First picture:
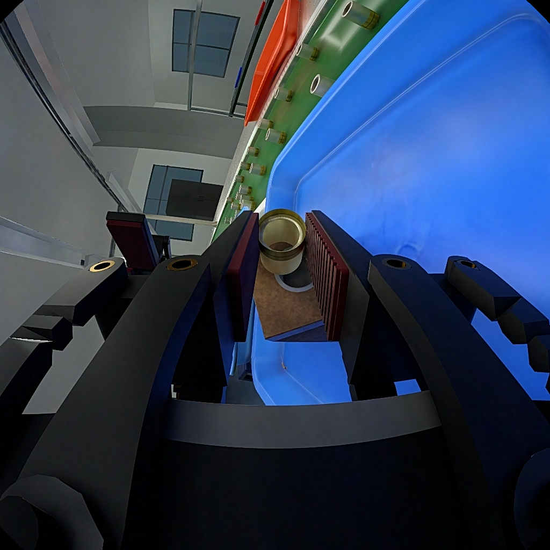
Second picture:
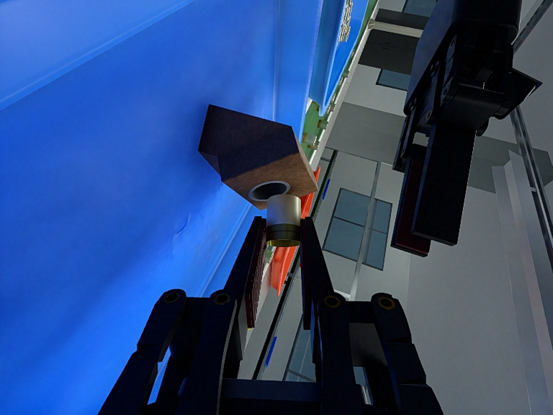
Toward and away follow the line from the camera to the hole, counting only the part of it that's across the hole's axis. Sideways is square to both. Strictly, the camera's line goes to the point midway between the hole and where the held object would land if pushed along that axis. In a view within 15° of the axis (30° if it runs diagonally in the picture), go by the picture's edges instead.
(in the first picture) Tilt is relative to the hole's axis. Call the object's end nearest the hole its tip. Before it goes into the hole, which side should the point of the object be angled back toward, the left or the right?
It should be angled back toward the right.

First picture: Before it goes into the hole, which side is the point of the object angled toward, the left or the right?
It's angled toward the left.

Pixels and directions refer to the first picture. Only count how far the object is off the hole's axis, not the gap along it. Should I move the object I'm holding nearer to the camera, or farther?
I should move it nearer.

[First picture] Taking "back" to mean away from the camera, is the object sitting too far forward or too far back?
too far back

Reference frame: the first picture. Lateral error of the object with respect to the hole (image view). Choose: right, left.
Left
